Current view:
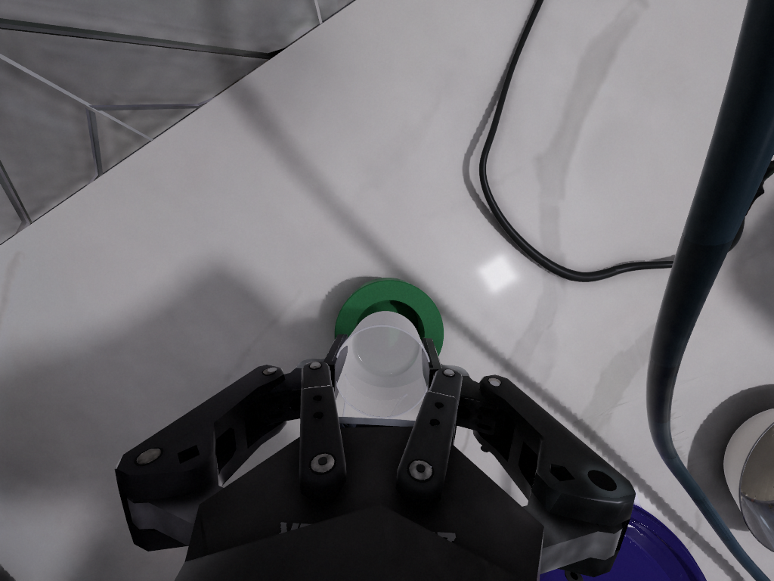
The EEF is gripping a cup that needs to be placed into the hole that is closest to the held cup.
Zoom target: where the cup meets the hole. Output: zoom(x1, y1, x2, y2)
zoom(330, 280, 470, 420)
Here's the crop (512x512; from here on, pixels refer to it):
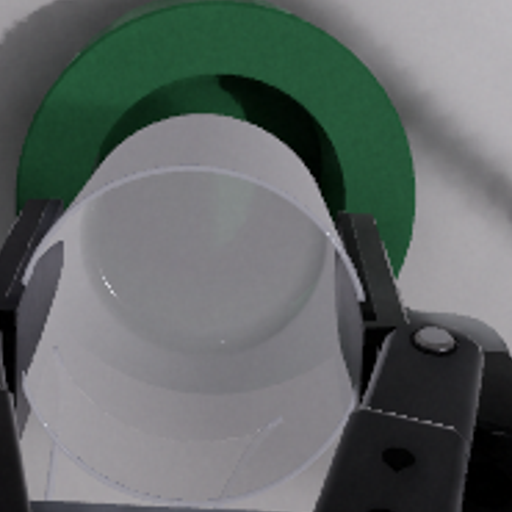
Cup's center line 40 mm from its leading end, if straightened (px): (213, 308)
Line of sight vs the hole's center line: 14.2°
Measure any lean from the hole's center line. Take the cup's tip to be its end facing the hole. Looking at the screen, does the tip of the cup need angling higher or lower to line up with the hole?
Lower
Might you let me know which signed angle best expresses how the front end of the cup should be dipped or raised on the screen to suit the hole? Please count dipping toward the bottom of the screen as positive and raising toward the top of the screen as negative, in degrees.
+1.7°
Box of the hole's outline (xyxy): [87, 73, 345, 327]
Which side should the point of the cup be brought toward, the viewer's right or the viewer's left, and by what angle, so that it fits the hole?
The viewer's left, 4.1°
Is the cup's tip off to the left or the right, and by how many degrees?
The right, 4.1°
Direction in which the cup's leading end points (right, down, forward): [0.03, -0.12, 0.99]
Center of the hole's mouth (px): (217, 201)
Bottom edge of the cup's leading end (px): (203, 346)
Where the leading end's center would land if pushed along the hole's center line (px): (203, 227)
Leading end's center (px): (203, 232)
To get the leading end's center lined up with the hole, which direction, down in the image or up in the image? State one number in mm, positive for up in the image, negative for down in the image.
4.7
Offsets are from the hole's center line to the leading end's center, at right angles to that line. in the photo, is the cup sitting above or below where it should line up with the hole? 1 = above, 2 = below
2
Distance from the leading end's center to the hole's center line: 5.4 mm
